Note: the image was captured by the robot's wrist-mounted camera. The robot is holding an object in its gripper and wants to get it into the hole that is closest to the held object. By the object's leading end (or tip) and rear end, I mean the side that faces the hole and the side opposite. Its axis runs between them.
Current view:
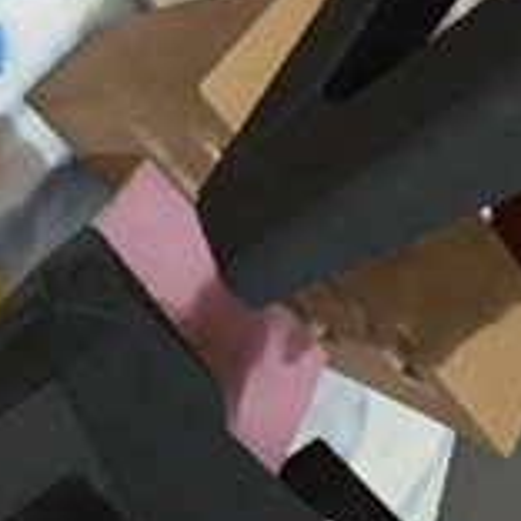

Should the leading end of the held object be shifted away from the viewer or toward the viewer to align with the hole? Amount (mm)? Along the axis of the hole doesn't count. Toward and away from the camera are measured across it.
Hard to tell from this view: probably between 7.0 mm toward and 6.0 mm away. A closer look or another angle would help.

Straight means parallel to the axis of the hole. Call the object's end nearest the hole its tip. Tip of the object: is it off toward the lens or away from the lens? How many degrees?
Away from the lens, 13.7°

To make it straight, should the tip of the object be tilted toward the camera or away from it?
The tip should be tilted 13.7° toward the camera.

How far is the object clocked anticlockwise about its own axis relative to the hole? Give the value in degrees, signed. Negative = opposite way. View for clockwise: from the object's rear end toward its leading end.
+5.2

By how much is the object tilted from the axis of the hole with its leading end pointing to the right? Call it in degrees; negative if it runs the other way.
-6.1

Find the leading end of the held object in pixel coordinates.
(238,261)

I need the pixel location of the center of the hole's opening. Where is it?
(246,248)

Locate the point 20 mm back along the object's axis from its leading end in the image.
(197,332)

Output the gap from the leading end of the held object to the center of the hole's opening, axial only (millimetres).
3.1 mm

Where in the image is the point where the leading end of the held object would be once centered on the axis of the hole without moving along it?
(238,259)

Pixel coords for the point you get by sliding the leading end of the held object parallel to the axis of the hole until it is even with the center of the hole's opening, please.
(246,250)

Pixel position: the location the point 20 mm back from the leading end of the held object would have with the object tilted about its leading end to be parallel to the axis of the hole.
(186,330)
